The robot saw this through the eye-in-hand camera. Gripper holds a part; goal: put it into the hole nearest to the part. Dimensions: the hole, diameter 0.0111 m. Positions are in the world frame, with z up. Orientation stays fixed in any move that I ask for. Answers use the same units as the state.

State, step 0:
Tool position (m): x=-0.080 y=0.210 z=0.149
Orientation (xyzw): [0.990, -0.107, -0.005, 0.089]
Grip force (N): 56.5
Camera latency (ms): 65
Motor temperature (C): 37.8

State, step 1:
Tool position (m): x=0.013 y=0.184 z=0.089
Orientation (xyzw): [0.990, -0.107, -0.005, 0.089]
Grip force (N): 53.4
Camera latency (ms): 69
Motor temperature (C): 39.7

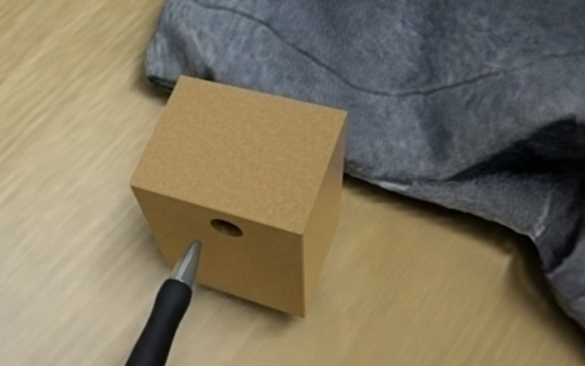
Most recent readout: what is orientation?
[0.990, -0.107, -0.005, 0.089]
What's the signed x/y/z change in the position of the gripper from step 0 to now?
x=0.093 y=-0.026 z=-0.060
